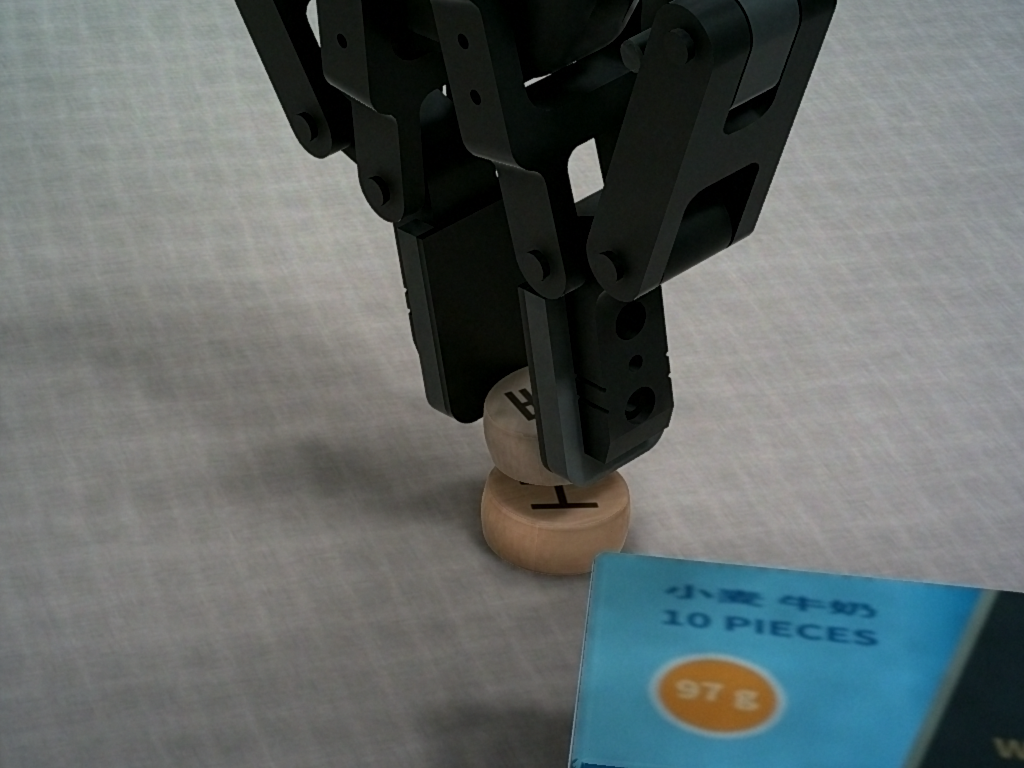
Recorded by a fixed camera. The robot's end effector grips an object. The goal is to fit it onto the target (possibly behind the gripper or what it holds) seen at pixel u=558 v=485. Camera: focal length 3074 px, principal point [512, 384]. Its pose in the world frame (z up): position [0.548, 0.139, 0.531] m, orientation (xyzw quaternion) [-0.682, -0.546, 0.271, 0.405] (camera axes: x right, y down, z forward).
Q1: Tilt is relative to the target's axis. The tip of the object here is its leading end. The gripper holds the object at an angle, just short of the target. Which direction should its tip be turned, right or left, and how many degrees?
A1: Left, 11 degrees
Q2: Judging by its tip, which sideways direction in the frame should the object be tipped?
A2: Left
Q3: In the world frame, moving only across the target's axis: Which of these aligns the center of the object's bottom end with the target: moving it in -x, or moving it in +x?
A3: +x
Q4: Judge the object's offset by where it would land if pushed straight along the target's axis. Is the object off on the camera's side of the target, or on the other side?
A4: the other side
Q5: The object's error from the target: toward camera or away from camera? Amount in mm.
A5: Away from camera, 5.1 mm.
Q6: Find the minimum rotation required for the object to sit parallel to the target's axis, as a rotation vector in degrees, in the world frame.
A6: [-10, 3, 0]
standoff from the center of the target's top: 4.2 mm
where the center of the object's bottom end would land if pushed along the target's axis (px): [559, 468]
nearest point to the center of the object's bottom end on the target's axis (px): [560, 464]
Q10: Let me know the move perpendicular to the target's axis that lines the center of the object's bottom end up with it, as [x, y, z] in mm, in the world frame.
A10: [4.9, -1.7, 0.0]
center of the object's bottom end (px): [561, 447]
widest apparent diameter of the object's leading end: 144 px
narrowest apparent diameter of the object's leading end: 78 px
